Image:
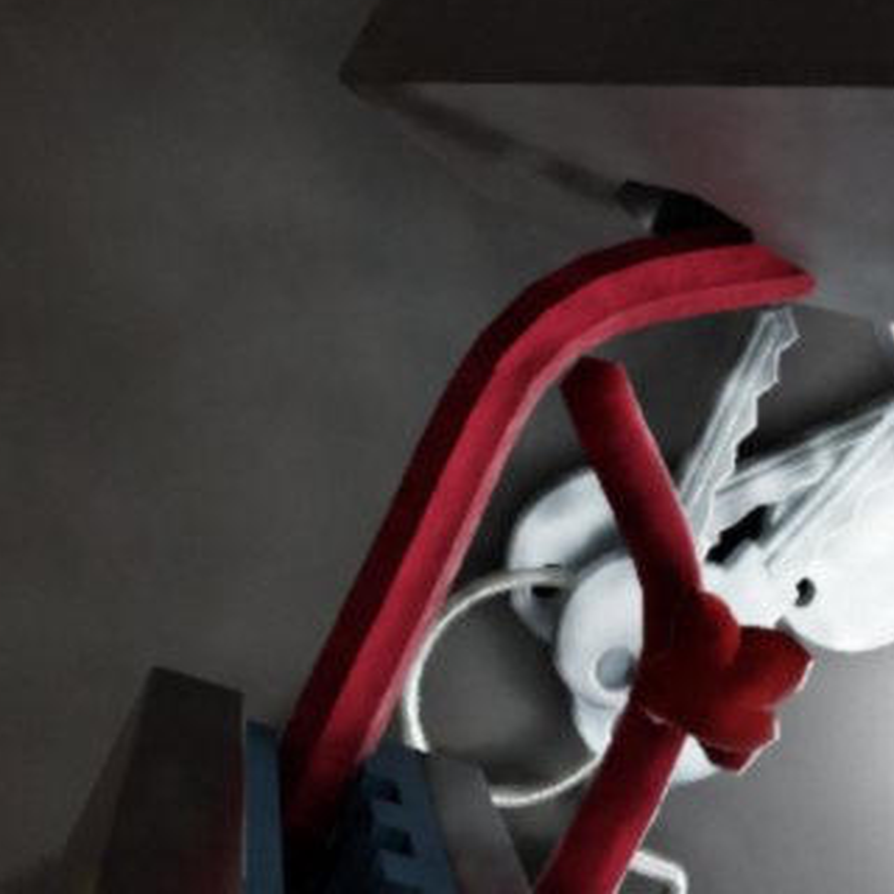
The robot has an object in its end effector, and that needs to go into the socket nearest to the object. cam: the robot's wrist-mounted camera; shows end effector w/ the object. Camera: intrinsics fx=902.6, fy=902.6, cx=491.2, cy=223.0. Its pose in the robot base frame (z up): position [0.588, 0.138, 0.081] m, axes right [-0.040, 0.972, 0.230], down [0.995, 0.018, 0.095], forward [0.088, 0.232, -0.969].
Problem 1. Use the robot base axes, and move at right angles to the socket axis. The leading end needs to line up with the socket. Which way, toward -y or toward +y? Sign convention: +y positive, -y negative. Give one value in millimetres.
6
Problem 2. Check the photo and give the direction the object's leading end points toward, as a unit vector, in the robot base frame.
[-0.89, 0.44, -0.12]
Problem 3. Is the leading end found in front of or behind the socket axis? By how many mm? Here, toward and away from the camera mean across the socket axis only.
in front, 1 mm
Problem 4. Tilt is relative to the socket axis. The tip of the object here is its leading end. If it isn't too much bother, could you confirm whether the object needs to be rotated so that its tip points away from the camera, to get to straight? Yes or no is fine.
Yes
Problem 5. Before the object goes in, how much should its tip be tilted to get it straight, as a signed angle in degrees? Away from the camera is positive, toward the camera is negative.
+5°
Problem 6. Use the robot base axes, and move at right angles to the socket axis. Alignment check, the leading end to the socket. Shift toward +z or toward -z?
+z
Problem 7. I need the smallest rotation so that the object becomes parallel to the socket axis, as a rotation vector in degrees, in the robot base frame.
[-2, -5, -2]
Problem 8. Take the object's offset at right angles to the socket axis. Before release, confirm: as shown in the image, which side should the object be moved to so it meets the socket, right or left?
Right
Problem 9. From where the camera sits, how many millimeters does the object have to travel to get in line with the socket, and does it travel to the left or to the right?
7 mm, to the right
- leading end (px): [518, 334]
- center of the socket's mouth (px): [684, 222]
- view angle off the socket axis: 72 degrees
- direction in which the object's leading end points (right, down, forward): [0.43, -0.89, 0.14]
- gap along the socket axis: 12 mm
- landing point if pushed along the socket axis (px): [594, 176]
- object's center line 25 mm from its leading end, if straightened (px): [326, 727]
